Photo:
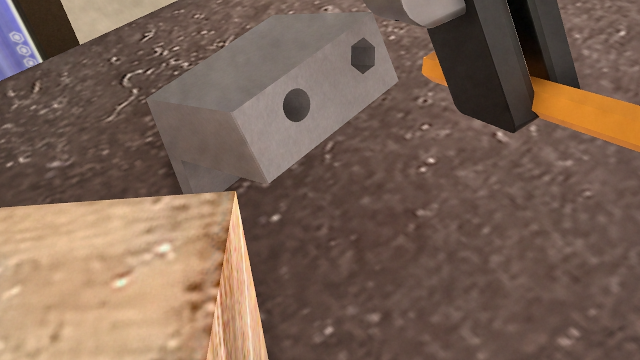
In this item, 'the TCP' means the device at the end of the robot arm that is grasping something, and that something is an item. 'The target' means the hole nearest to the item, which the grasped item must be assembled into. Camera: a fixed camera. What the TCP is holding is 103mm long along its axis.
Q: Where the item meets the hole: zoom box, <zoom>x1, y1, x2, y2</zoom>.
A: <zoom>300, 0, 460, 160</zoom>
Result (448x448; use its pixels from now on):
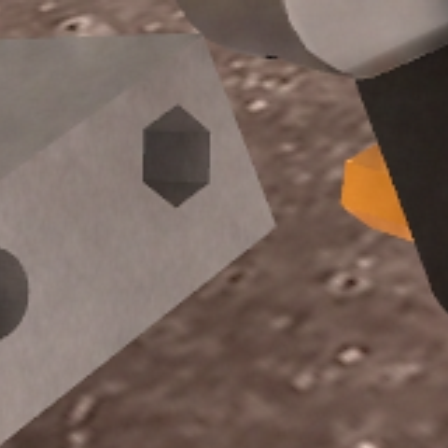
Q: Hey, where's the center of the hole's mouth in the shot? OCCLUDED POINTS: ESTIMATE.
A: (176, 156)
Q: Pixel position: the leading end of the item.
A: (375, 184)
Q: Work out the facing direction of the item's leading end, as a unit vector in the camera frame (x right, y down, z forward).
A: [-0.40, -0.30, 0.87]
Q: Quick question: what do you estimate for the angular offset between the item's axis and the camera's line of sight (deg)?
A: 33°
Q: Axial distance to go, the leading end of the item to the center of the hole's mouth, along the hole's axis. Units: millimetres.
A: 25.9 mm
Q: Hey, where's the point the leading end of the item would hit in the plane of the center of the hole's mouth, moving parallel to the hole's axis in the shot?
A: (187, 175)
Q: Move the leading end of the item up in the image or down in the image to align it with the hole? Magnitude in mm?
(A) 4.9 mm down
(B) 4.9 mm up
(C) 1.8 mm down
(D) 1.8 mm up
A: D
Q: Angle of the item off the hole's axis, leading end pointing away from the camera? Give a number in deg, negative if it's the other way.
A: 13
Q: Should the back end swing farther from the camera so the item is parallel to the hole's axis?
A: yes
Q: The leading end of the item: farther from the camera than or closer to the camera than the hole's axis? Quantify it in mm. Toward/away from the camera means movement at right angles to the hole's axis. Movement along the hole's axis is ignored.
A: farther, 1.5 mm
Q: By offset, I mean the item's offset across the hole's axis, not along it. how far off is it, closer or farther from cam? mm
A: farther, 1.5 mm
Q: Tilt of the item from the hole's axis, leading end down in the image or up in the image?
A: up
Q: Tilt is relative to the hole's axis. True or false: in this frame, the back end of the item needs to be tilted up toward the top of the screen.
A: True
